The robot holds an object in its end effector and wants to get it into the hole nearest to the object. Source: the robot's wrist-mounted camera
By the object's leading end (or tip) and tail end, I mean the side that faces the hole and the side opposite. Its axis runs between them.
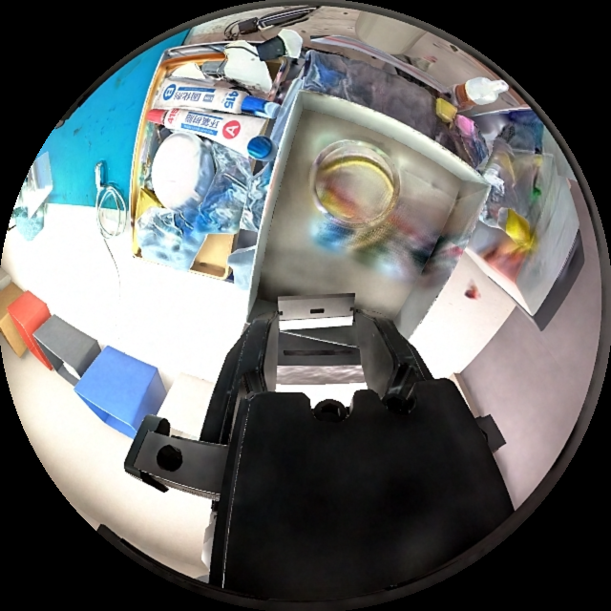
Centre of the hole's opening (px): [319, 352]
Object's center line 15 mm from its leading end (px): [317, 302]
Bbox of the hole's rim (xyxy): [283, 349, 355, 355]
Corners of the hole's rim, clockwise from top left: [283, 350], [354, 349], [355, 354], [283, 355]
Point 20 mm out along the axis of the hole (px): [320, 326]
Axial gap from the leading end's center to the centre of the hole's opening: 1.8 cm
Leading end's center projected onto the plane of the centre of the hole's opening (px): [315, 350]
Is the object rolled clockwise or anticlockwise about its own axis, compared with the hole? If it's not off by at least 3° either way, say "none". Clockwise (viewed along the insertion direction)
Anticlockwise
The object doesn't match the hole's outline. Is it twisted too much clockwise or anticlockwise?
anticlockwise
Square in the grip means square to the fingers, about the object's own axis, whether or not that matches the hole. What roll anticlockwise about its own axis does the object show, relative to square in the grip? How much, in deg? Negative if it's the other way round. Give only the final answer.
6
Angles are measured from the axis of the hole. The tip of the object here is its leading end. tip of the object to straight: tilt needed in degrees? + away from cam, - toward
+6°
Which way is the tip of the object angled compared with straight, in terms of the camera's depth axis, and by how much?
Toward the camera, 6°
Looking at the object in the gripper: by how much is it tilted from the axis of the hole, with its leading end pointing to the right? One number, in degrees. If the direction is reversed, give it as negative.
0
